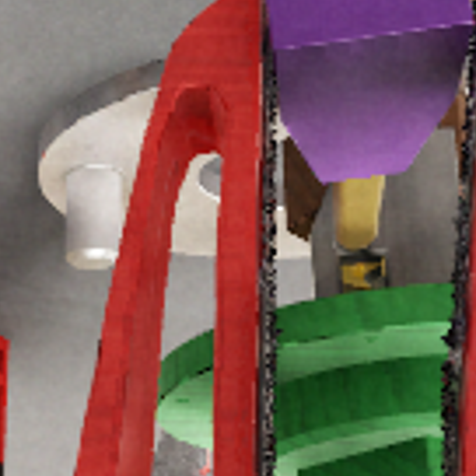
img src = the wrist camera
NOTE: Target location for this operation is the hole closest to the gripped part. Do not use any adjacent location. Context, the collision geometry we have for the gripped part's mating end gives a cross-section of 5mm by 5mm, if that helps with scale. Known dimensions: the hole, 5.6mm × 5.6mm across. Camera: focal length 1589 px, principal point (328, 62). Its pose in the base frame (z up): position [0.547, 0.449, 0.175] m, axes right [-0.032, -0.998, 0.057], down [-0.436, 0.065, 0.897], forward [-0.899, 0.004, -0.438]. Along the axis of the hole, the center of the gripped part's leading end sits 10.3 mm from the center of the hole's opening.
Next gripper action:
Swing the gripped part's rear end 6.1° further from the camera, pivoting on its leading end. Twist it 5.2° clockwise, as seen from its rear end. Shift the gripped part 2 mm to the right and 2 mm nearer to the camera. Then guide it straight in.

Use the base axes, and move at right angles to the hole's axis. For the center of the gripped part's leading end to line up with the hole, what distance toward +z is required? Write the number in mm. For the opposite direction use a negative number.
+2

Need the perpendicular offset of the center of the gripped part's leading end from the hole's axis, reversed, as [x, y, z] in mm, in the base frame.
[-0.1, -1.3, 2.2]

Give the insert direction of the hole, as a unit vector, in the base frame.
[-1.00, 0.04, 0.00]

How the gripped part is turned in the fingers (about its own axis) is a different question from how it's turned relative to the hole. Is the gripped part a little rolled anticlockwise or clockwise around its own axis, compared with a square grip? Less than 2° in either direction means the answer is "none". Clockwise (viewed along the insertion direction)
Anticlockwise
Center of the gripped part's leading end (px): (354, 231)
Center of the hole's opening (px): (363, 274)
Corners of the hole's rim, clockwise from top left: (339, 253), (385, 251), (388, 295), (342, 297)
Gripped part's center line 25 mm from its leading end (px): (357, 174)
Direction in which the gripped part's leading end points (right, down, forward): [0.00, 0.34, 0.94]
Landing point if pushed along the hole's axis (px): (352, 258)
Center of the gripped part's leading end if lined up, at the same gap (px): (366, 247)
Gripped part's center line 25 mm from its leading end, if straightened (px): (360, 151)
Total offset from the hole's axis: 3 mm
